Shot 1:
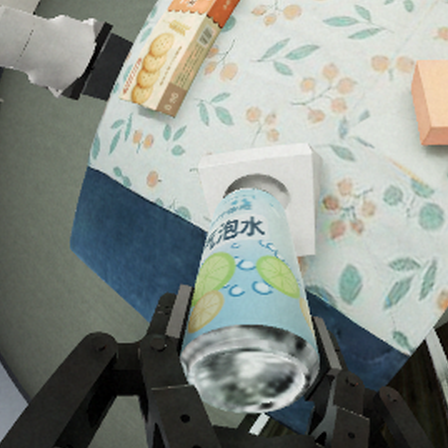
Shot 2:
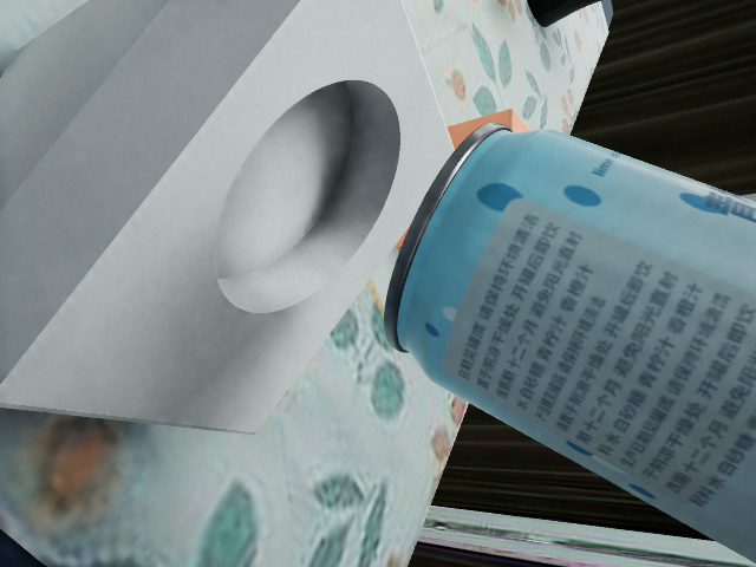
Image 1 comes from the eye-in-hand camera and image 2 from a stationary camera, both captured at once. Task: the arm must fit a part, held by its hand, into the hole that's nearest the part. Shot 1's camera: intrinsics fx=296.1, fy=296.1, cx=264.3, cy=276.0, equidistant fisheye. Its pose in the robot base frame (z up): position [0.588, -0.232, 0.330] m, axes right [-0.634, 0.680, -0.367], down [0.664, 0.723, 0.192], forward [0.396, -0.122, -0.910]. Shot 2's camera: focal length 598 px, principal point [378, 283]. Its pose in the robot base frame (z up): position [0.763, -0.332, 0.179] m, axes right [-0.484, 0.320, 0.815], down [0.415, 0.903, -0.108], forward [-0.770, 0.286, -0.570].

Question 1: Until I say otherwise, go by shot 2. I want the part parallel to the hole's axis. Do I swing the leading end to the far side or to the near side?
far side
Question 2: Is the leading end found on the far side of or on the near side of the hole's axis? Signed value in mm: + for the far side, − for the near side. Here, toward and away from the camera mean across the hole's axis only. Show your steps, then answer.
Shot 2: leading end at [448, 239], hole at [318, 205]
Shot 1: leading end at [249, 218], hole at [256, 205]
Let g be the gap along the axis, d the offset away from shot 2's camera, and s the offset downward in shot 2
s ≈ -9.4 mm
In shot 2 it looks 26.8 mm out along the axis: 0.84 g + 0.54 d + 0.02 s = 26.8
In shot 1 it looks -5.4 mm across the axis (right is positive): 0.95 d + 0.3 s = -5.4
Solving: g = 33.9 mm, d = -2.7 mm
=> -2.7
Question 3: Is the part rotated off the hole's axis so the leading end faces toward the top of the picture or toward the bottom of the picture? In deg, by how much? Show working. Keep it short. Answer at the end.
Leading end at [448, 239]
50 mm back along its center line: [689, 350]
If it were straight, that would be at [673, 379]
The difference has a component of 34.6 px toward the top of the picture
At about 5.62 px/mm, that's 34.6 / 5.62 = 6.2 mm
Its back end leans asin(6.2 / 50) = 7° that way, so its leading end points toward the bottom of the picture
=> 7 degrees down
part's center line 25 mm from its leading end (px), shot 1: [249, 233]
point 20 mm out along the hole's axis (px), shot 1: [256, 217]
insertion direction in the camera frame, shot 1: [-0.02, -0.69, 0.72]
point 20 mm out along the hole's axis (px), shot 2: [381, 247]
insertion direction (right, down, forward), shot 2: [-0.75, -0.53, 0.40]
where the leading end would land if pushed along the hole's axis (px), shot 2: [334, 168]
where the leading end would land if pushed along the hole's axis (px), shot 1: [250, 197]
